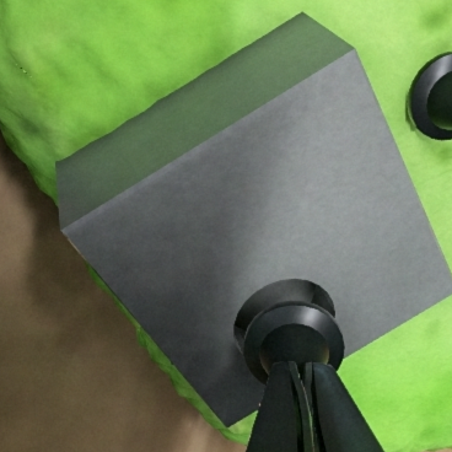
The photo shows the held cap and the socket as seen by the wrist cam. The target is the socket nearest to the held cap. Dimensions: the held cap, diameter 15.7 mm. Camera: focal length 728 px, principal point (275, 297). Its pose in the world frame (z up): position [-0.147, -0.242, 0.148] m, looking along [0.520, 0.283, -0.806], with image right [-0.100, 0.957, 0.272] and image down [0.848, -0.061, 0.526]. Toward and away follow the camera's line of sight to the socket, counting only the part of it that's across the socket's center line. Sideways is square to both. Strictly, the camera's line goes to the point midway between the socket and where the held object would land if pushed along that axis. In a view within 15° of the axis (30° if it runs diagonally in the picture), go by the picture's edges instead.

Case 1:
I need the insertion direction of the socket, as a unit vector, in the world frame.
[0.00, 0.00, -1.00]

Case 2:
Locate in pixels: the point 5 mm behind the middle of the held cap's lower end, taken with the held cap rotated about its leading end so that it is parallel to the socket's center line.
(303, 360)

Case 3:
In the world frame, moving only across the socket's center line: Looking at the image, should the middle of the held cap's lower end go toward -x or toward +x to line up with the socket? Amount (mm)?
-x, 0.2 mm

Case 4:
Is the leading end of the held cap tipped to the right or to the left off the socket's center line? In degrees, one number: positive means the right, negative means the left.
12

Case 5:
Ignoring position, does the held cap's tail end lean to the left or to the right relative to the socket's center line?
Left

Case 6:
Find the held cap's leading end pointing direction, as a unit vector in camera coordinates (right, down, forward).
[0.00, -0.45, 0.89]

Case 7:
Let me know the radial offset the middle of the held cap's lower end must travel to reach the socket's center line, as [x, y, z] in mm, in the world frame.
[-0.2, -0.1, 0.0]

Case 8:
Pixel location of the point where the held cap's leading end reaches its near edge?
(275, 300)

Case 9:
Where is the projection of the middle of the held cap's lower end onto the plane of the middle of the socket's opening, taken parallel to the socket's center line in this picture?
(285, 325)

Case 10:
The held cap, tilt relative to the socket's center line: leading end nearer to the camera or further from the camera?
Further

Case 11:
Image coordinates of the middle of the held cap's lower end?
(293, 341)

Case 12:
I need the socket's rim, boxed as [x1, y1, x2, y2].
[233, 278, 335, 367]

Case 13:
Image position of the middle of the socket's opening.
(285, 324)

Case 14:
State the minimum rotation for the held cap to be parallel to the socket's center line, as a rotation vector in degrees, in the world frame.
[-16, 5, 0]
